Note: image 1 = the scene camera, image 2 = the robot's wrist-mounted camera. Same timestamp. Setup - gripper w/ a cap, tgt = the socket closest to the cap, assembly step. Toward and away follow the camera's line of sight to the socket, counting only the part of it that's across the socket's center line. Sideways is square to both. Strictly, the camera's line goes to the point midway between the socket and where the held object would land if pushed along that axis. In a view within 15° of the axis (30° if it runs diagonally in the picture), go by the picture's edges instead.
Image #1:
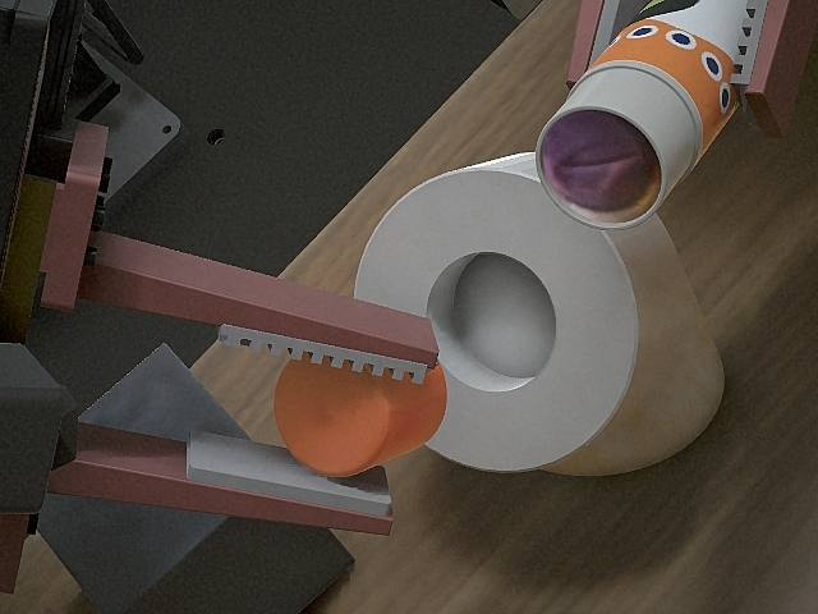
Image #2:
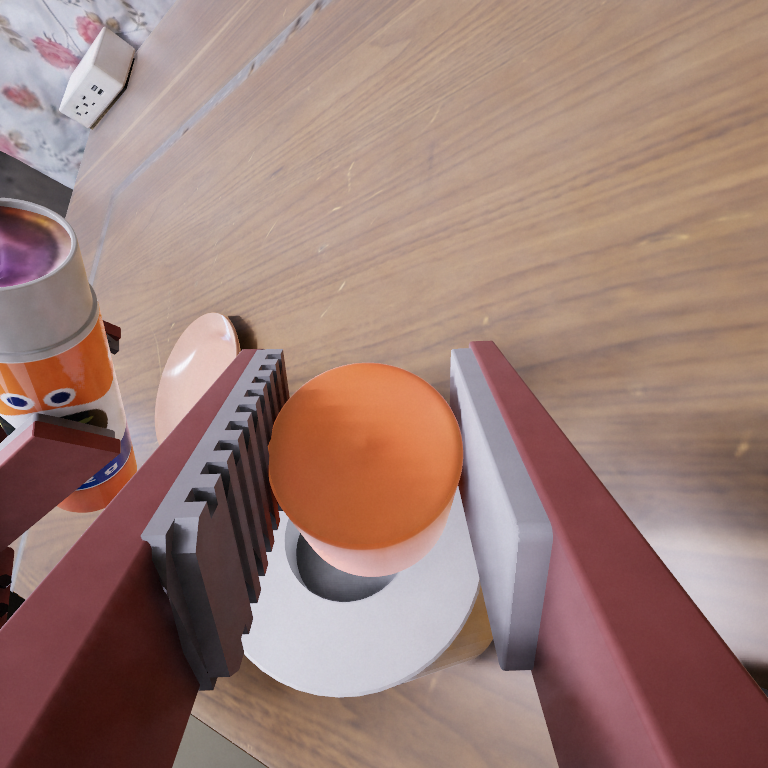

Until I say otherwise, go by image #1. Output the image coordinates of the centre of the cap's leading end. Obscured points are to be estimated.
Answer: (389, 388)
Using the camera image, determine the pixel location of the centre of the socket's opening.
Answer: (490, 322)
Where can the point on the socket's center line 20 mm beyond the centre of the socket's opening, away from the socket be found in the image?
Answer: (452, 338)
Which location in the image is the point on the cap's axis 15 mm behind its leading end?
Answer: (352, 402)
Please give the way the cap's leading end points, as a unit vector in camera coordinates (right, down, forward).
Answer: [0.48, -0.16, 0.86]
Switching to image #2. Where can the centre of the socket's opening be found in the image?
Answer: (347, 533)
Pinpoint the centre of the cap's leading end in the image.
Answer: (373, 495)
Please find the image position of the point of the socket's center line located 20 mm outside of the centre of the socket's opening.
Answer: (337, 509)
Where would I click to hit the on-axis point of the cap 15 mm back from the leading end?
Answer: (368, 467)
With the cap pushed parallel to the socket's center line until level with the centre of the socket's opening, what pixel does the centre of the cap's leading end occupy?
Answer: (382, 546)
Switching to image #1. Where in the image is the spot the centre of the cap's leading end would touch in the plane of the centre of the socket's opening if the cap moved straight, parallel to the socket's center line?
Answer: (466, 353)
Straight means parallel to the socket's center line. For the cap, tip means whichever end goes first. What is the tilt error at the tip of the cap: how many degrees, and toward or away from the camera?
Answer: 3° toward the camera
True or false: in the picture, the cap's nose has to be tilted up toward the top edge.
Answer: True
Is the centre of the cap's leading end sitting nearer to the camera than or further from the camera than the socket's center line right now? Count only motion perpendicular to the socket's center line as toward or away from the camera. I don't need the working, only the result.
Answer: Further
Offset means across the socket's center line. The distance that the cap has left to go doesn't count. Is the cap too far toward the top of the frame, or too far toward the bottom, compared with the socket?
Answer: Too far toward the bottom
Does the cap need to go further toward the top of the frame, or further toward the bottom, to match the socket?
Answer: Further toward the top
